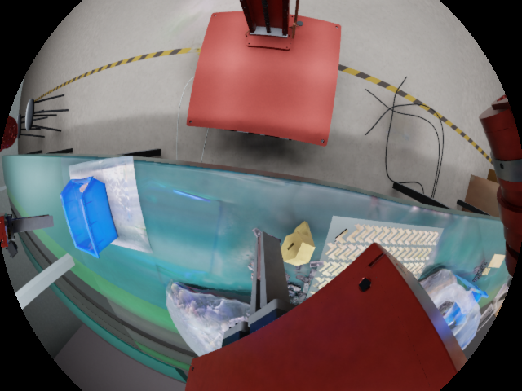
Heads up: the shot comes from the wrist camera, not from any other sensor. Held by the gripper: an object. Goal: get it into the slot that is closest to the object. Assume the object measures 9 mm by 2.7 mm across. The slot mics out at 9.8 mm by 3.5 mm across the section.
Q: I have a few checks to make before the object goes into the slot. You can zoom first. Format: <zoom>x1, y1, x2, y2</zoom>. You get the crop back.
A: <zoom>240, 180, 340, 280</zoom>
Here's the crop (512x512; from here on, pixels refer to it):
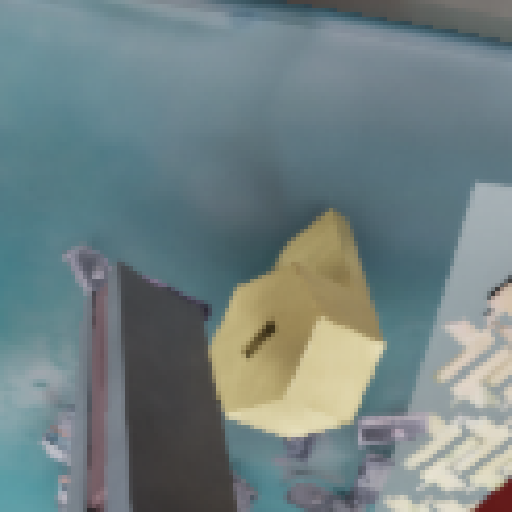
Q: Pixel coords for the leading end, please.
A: [198, 324]
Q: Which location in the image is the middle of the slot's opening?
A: [259, 339]
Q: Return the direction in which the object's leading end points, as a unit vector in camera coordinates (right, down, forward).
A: [0.80, 0.45, 0.40]
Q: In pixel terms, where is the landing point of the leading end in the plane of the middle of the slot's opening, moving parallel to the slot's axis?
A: [250, 346]
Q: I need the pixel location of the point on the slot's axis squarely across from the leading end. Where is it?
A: [207, 317]
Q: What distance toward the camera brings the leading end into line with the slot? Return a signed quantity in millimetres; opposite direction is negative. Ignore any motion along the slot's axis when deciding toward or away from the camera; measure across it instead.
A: 1.8
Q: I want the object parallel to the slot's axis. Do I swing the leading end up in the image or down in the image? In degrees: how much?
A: Can't tell exactly from this view: somewhere between 25.0 deg up and 5.0 deg down. I'd look again from closer, or from another side.
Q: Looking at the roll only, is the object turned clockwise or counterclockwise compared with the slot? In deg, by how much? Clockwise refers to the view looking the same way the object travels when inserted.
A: Can't tell exactly from this view: somewhere between 27.0 deg clockwise and 10.0 deg counterclockwise. I'd look again from closer, or from another side.
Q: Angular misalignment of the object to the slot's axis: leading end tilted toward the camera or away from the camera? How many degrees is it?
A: Hard to tell from this view: probably between 7.0 deg toward and 22.0 deg away. A closer look or another angle would help.
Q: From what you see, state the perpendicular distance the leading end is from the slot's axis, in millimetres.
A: 2.8 mm
